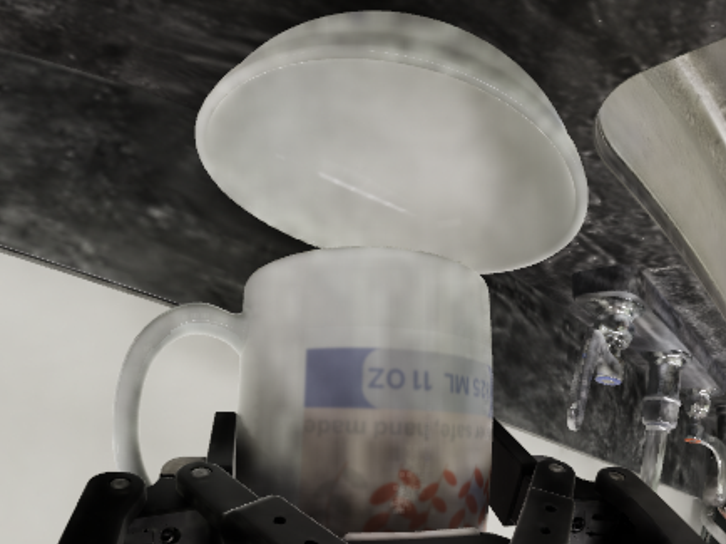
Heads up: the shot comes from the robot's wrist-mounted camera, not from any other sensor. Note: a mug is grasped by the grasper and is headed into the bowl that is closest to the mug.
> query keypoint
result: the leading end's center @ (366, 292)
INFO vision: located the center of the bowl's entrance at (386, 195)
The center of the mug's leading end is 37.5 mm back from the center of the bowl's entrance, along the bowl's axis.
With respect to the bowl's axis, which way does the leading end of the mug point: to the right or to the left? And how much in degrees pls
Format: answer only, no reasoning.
12° left
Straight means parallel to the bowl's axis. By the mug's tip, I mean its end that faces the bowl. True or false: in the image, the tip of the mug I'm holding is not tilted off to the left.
False
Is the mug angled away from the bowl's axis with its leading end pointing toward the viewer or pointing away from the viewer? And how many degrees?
1° away
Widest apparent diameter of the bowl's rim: 379 px
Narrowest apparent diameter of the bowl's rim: 198 px
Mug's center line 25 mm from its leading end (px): (365, 366)
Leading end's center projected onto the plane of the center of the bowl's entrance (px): (386, 197)
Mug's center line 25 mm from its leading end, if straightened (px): (349, 364)
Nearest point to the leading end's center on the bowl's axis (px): (365, 291)
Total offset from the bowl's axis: 1 mm
